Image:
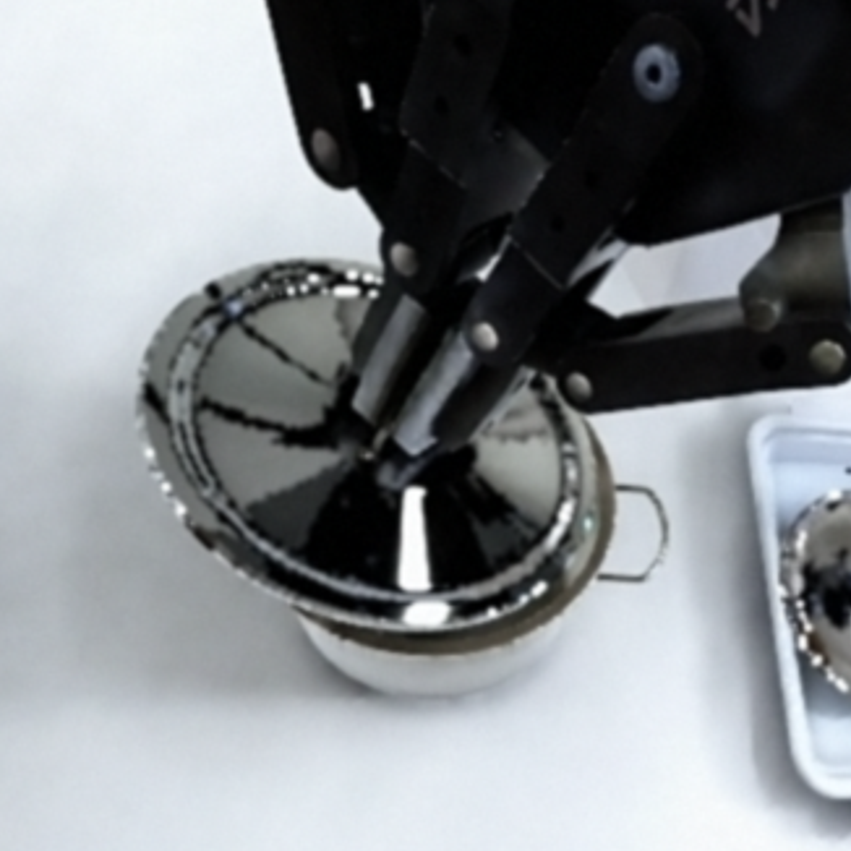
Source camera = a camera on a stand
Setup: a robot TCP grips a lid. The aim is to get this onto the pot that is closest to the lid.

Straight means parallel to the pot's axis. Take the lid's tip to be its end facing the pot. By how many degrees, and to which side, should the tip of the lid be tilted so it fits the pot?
14° to the right

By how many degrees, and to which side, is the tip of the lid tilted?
14° to the left

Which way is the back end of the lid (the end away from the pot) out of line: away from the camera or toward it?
Away from the camera

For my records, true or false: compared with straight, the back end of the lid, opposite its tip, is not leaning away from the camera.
False

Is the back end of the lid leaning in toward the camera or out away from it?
away

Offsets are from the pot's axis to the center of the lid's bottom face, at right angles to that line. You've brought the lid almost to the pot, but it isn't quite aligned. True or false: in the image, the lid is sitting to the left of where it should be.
True
